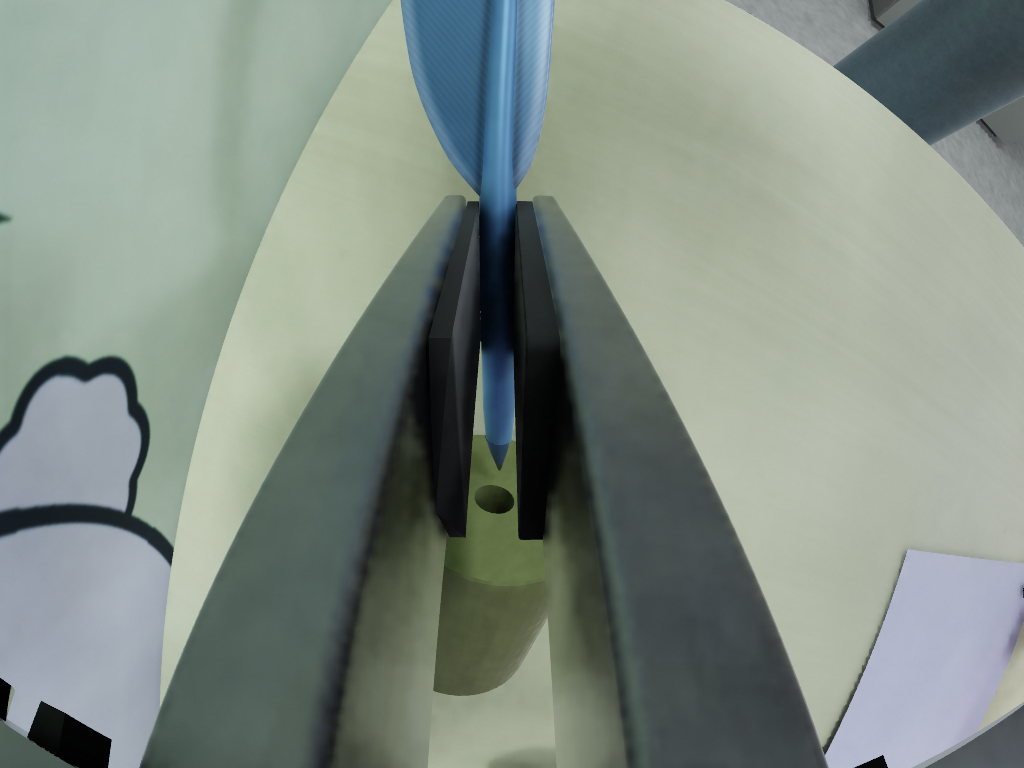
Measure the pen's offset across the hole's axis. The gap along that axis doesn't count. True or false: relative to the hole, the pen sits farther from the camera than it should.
True
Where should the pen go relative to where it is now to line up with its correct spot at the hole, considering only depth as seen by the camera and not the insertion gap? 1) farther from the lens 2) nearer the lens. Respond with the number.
2
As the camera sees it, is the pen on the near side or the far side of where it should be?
the far side
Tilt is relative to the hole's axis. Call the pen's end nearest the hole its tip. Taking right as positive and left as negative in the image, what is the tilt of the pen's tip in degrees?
13°
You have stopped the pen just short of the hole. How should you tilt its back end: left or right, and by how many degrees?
Right, 13°
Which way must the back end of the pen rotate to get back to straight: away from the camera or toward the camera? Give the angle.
Toward the camera, 2°
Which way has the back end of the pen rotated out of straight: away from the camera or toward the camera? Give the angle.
Away from the camera, 2°
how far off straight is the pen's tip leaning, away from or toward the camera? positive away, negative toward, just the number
-2°
